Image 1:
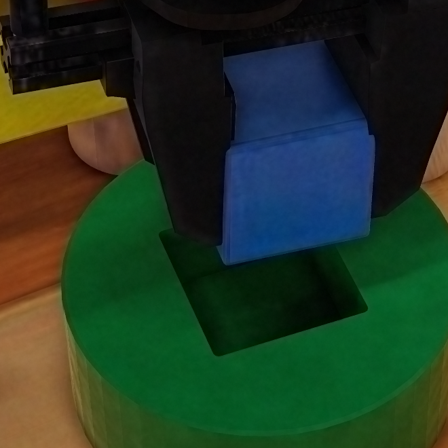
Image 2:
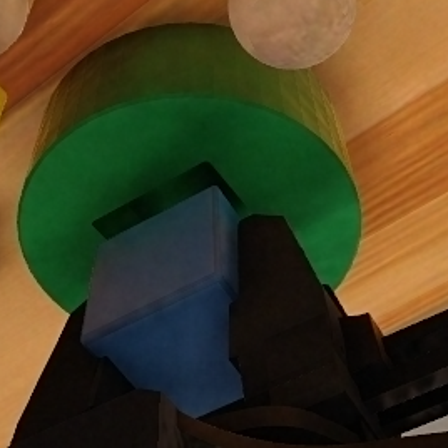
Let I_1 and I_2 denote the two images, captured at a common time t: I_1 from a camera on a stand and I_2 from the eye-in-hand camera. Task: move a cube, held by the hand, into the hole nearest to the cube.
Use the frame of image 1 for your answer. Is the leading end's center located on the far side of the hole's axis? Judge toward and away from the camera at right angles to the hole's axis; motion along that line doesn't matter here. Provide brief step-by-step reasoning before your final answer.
Image 1: leading end at (272, 200), hole at (261, 270)
Image 2: leading end at (194, 265), hole at (190, 239)
Let g be the gap along the axis, d the offset away from image 1's camera, and s the offset to the right in image 1
s ≈ 2.2 mm
In image 1 it looks 13.4 mm out along the axis: 0.65 g + 0.76 d = 13.4
In image 2 it looks 5.3 mm out along the axis: 0.68 g - 0.71 d - 0.19 s = 5.3
Solving: g = 14.2 mm, d = 5.5 mm
So: Yes

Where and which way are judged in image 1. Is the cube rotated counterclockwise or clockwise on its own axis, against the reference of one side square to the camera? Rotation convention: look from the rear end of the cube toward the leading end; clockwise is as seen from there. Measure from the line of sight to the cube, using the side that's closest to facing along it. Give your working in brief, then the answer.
Across its leading end, its midline runs from (200, 215) to (343, 186)
Square to the camera, that would run from (197, 198) to (347, 202)
So it's rolled about 19° counterclockwise
So: Counterclockwise

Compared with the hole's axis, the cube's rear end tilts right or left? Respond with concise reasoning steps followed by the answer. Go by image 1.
Leading end at (272, 200)
20 mm back along its center line: (274, 120)
If it were straight, that would be at (271, 127)
The difference has a component of 3.2 px right
At about 5.42 px/mm, that's 3.2 / 5.42 = 0.6 mm
Its rear end leans asin(0.6 / 20) = 2° that way, so its leading end points left
So: Right

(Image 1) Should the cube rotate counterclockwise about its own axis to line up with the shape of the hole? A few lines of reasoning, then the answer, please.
Across its leading end, its midline runs from (200, 215) to (343, 186)
Matched to the hole, that would run from (201, 217) to (341, 183)
So it's rolled about 3° clockwise
So: Yes

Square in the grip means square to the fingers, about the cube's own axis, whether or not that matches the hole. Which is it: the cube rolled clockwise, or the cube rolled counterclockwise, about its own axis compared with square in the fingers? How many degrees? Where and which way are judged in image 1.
Counterclockwise, 1°

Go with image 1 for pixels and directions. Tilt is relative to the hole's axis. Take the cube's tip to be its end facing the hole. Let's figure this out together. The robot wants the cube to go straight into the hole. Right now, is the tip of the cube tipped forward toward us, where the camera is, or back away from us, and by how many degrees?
Forward toward us, 6 degrees.
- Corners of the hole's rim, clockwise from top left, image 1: (157, 232), (305, 189), (369, 310), (215, 357)
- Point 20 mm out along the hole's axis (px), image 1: (260, 201)
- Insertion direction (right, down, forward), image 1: [0.01, 0.69, 0.72]
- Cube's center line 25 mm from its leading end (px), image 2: (194, 351)
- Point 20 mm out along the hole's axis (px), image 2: (190, 305)
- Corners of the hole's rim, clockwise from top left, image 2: (89, 223), (207, 159), (287, 255), (176, 308)
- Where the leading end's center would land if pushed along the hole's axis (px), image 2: (194, 220)
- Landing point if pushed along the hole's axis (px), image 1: (272, 249)

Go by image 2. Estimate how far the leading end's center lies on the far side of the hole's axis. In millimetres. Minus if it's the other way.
-5.9
